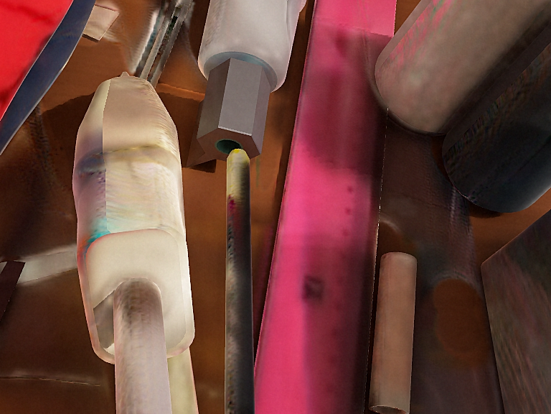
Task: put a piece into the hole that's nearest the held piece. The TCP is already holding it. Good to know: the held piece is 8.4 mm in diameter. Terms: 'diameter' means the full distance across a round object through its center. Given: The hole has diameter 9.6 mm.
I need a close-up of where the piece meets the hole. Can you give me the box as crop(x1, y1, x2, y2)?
crop(190, 80, 320, 210)
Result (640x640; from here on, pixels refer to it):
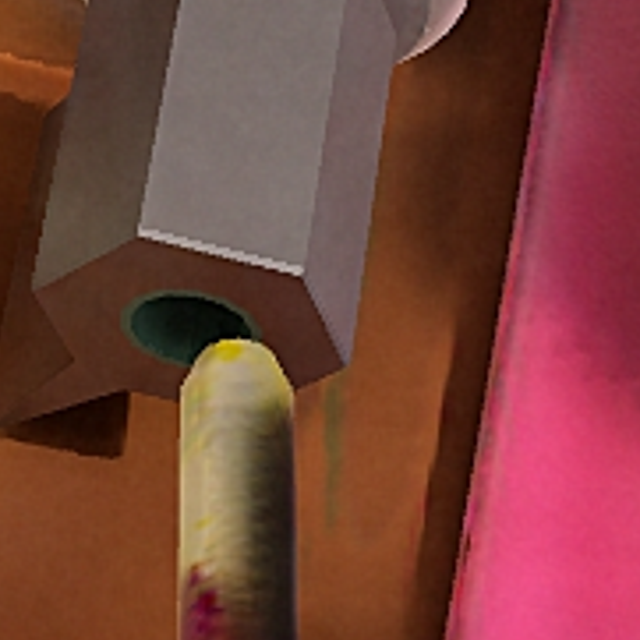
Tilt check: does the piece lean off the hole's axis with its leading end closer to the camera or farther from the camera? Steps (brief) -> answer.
If it were straight, the piece would be seen about 58° from end-on
It's seen about 49° from end-on
Its rear end leans 58 - 49 = 9° closer to the camera, so its leading end points farther from the camera
Answer: farther
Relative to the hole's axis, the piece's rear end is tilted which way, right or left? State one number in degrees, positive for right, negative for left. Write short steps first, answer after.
Leading end at (236,366)
10 mm back along its center line: (237,470)
If it were straight, that would be at (218,481)
The difference has a component of 17.0 px right
At about 13.93 px/mm, that's 17.0 / 13.93 = 1.2 mm
Its rear end leans asin(1.2 / 10) = 7° that way, so its leading end points left
Answer: 7
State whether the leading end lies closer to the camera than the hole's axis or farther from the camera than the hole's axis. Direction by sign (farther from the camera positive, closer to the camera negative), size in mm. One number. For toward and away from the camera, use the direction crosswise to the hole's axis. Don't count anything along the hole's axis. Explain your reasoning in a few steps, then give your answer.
Leading end at (236,366), hole at (191,330)
Gap along the axis ≈ 8.0 mm
Pushed straight in, it lands at (251,276)
Its miss has a component of 62.7 px closer to the camera
Scale that way ≈ 7.27 px/mm
Offset = 62.7 / 7.27 = 8.6 mm
Answer: -8.6
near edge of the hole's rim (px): (196,296)
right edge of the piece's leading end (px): (284,369)
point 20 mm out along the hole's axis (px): (152,554)
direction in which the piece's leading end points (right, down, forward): [-0.04, -0.80, 0.60]
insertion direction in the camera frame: [0.11, -0.88, 0.47]
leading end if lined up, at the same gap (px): (176,417)
